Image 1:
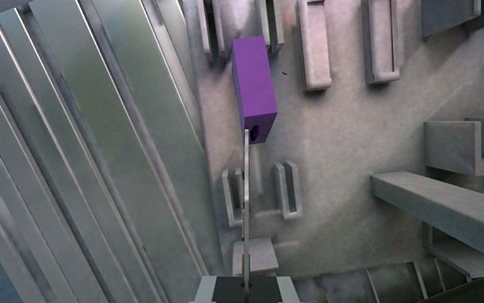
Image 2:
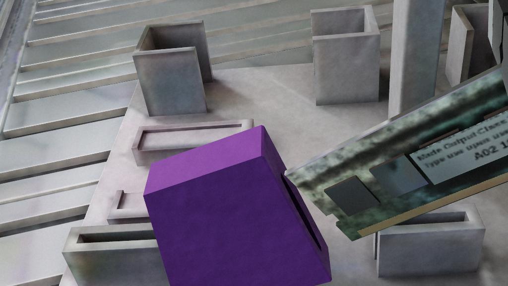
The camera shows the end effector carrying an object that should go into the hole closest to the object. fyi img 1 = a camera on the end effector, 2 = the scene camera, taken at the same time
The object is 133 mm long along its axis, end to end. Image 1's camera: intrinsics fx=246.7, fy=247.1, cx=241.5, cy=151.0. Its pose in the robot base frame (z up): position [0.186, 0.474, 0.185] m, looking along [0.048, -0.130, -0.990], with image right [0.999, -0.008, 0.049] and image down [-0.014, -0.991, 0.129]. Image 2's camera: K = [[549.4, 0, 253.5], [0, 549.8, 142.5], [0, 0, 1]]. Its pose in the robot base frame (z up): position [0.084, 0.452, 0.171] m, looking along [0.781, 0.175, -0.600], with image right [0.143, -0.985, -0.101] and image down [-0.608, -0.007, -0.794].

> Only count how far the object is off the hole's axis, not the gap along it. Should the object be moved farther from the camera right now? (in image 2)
Yes

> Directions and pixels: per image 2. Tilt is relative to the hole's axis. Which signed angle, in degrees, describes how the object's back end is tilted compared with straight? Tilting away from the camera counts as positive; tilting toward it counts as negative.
-17.7°

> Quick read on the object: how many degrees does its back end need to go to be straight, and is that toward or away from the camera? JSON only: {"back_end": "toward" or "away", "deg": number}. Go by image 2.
{"back_end": "away", "deg": 17.7}

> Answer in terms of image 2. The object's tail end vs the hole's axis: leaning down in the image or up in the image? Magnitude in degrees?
6.0° up

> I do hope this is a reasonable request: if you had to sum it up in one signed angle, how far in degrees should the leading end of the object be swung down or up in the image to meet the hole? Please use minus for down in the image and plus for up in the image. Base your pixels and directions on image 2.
+6.0°

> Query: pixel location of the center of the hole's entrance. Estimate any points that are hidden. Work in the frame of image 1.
(254, 134)

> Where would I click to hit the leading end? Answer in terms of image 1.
(246, 146)

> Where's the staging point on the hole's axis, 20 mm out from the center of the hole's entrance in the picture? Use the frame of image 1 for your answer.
(260, 172)

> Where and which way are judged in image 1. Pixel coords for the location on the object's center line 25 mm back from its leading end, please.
(246, 195)

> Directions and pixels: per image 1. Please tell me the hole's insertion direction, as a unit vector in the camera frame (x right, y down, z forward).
[-0.14, -0.97, 0.18]

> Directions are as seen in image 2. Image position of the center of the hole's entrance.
(302, 214)

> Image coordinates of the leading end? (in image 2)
(319, 207)

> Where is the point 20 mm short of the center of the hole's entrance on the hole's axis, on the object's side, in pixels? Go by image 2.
(368, 194)

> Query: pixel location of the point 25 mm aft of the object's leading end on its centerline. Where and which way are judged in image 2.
(399, 172)

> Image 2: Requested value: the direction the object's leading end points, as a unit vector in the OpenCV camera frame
[-0.75, 0.41, 0.52]

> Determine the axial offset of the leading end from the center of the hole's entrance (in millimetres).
7.0

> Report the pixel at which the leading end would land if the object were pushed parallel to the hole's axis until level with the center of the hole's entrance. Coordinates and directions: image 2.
(296, 214)

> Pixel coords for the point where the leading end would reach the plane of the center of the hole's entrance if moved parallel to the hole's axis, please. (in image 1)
(244, 132)
